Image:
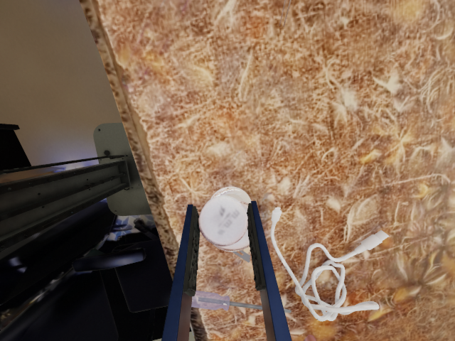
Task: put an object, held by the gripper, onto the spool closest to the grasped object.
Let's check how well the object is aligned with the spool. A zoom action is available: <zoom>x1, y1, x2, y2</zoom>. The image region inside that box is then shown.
<zoom>160, 130, 300, 270</zoom>
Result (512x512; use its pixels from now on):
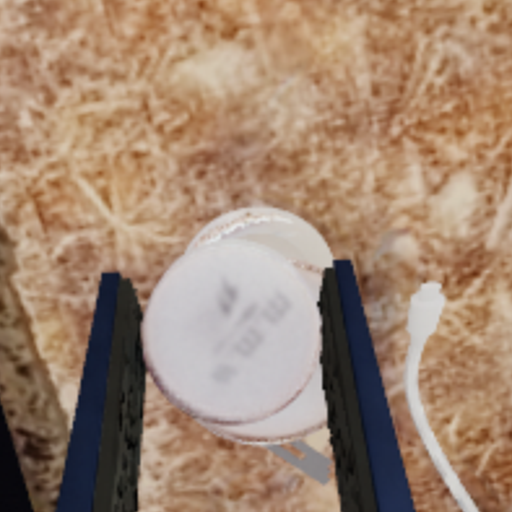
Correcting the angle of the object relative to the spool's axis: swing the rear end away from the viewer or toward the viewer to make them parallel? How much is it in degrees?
Away, 10.3°
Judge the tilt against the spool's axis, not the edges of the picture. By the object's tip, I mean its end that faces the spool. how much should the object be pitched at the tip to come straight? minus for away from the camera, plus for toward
+10.3°
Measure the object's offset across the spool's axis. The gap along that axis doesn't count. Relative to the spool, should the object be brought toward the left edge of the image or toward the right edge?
It should be brought toward the right edge.
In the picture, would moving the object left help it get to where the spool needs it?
No
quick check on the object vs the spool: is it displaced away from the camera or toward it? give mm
toward the camera, 14.6 mm
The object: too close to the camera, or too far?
Too close
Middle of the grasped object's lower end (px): (232, 322)
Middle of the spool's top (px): (268, 355)
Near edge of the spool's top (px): (259, 258)
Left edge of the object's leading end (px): (149, 330)
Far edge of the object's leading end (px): (240, 404)
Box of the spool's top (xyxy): [164, 258, 370, 446]
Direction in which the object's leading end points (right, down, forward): [-0.01, -0.02, 1.00]
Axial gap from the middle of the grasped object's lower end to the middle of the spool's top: 7.9 mm
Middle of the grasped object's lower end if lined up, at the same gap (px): (271, 374)
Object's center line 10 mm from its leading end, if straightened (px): (233, 345)
